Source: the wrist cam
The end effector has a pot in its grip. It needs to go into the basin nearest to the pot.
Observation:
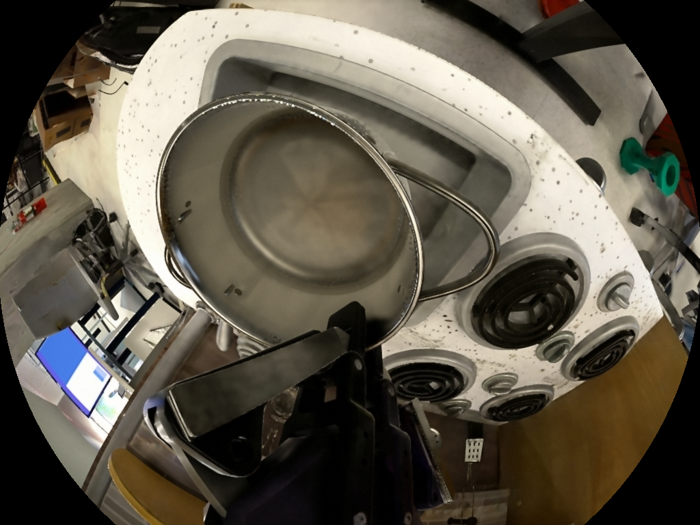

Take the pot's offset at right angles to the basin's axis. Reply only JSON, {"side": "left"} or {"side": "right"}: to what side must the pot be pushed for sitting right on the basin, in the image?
{"side": "left"}
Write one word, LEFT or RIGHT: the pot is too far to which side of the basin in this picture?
RIGHT
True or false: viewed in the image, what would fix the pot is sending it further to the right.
False
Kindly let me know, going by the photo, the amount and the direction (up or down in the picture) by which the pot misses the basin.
Up, 4 mm
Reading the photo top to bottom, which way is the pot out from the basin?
Toward the top
